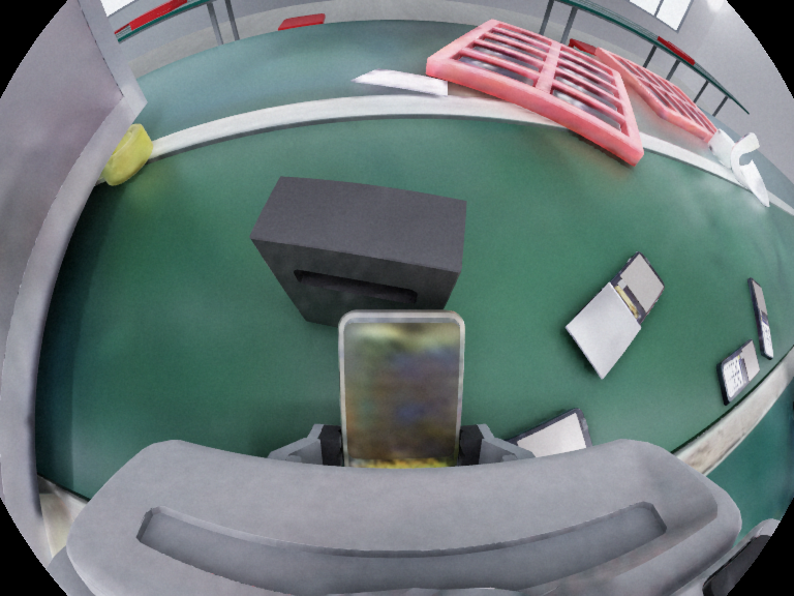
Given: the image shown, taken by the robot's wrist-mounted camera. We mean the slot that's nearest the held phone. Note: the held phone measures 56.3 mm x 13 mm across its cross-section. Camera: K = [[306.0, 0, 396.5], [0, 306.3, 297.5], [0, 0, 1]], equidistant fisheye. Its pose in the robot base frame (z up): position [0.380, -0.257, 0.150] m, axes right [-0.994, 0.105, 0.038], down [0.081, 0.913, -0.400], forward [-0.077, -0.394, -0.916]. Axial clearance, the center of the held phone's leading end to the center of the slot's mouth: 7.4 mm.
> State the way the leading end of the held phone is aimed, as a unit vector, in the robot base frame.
[-0.08, -0.91, 0.41]
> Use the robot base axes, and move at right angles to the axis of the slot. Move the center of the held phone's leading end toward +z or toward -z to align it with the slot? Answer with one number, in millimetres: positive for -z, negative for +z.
1.0
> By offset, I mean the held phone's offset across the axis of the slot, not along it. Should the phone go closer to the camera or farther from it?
Farther
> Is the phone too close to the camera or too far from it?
Too close
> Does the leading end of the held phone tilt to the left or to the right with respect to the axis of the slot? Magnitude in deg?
left, 13°
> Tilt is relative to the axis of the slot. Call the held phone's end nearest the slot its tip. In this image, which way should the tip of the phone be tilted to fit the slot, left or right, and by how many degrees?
Right, 13 degrees
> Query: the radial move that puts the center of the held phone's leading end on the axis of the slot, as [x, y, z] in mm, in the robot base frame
[22.8, -6.7, -1.0]
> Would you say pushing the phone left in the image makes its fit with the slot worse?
No
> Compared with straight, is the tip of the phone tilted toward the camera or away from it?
The tip is tilted 23° toward the camera.
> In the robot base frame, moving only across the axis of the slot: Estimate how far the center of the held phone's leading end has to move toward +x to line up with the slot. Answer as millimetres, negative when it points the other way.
22.8
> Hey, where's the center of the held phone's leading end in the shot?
x=401, y=310
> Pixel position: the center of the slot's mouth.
x=354, y=286
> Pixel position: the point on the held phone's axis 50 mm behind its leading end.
x=401, y=415
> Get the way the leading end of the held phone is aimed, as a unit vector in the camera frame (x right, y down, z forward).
[0.00, -1.00, -0.01]
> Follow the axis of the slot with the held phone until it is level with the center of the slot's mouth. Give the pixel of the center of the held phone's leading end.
x=404, y=295
